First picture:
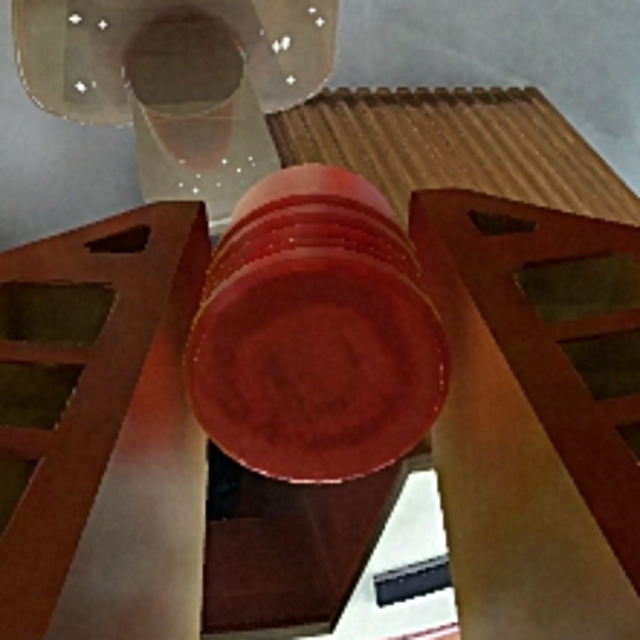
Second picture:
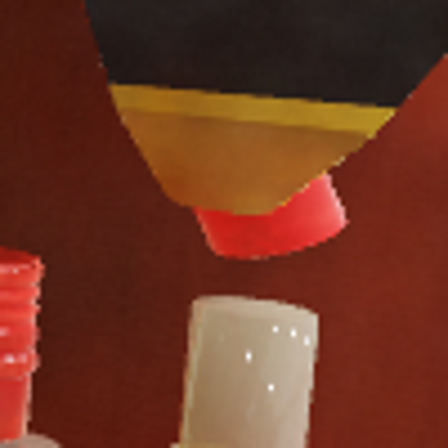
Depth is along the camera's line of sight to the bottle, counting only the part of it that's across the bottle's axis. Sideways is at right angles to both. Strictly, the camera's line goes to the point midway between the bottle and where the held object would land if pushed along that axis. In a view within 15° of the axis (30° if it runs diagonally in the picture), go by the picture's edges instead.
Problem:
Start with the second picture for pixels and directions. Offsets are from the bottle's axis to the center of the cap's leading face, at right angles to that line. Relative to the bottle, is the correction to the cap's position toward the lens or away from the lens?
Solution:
Toward the lens
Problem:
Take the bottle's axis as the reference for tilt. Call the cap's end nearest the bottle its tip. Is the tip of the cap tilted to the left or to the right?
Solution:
The tip is tilted to the right.
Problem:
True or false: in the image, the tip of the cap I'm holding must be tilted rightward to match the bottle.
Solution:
False
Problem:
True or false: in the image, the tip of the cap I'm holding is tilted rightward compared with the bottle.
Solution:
True
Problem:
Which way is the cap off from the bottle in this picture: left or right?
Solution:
right
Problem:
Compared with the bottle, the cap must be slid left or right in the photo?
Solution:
Left
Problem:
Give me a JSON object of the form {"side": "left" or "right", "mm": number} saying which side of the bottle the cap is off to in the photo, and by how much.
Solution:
{"side": "right", "mm": 2}
